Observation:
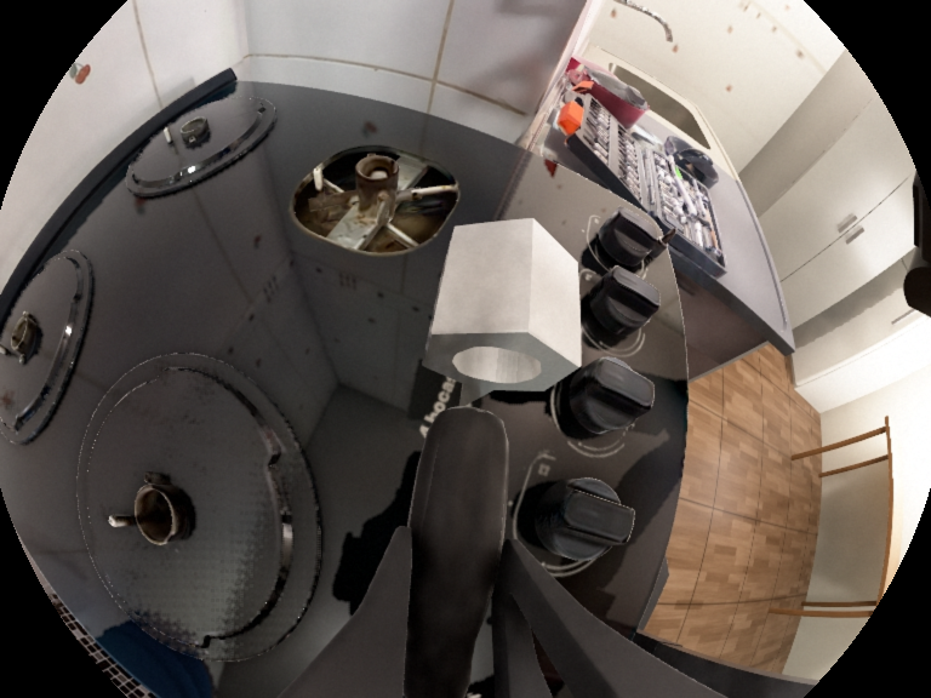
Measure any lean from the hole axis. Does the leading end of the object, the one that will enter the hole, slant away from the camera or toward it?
away
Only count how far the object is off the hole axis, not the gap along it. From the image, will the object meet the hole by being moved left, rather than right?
No
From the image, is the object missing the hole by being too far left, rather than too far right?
Yes
